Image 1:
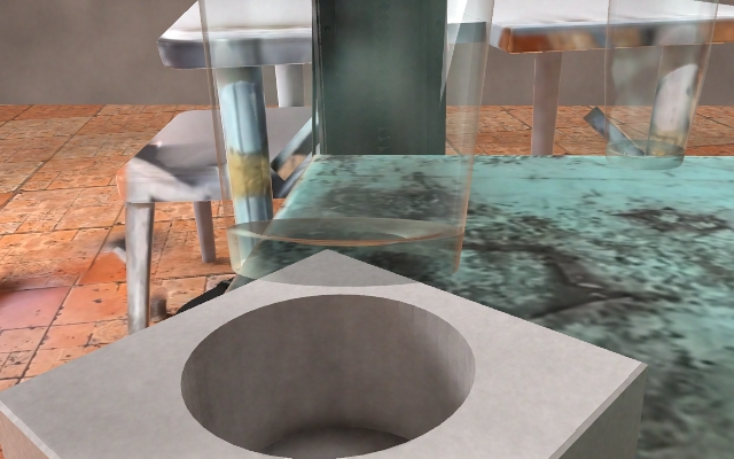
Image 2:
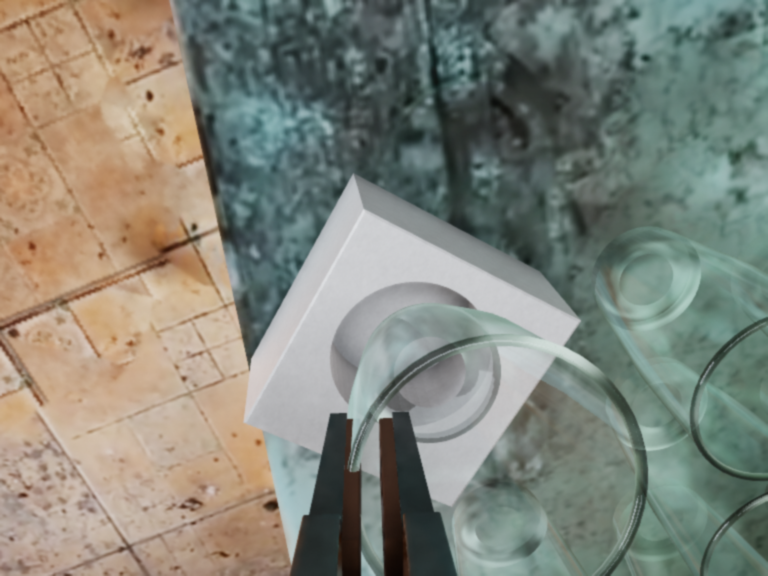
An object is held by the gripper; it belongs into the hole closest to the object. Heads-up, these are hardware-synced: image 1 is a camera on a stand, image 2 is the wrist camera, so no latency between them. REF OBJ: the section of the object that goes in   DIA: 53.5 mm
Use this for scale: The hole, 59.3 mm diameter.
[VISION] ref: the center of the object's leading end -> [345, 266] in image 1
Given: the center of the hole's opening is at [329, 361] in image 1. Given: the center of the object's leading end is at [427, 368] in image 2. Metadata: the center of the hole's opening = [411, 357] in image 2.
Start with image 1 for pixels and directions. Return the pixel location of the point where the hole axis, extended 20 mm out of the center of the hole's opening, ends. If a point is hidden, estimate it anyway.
[324, 272]
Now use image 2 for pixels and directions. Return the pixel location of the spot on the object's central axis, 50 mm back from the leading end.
[453, 409]
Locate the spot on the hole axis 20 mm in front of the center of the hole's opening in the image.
[419, 384]
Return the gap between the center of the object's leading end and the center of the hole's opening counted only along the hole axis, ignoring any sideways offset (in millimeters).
19 mm
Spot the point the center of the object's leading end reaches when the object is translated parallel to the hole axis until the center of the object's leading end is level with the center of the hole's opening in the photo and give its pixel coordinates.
[419, 343]
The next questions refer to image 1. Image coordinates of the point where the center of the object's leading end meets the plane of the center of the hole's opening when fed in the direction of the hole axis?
[348, 348]
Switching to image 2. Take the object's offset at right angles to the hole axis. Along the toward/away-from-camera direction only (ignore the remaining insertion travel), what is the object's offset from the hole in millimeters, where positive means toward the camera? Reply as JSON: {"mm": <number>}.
{"mm": 4}
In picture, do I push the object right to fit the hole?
No
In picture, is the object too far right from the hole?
Yes
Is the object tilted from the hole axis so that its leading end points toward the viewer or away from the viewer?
Away
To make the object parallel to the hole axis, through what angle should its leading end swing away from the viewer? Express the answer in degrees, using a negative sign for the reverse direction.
-15
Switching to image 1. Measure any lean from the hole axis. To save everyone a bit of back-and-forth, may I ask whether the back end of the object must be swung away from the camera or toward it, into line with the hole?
Toward
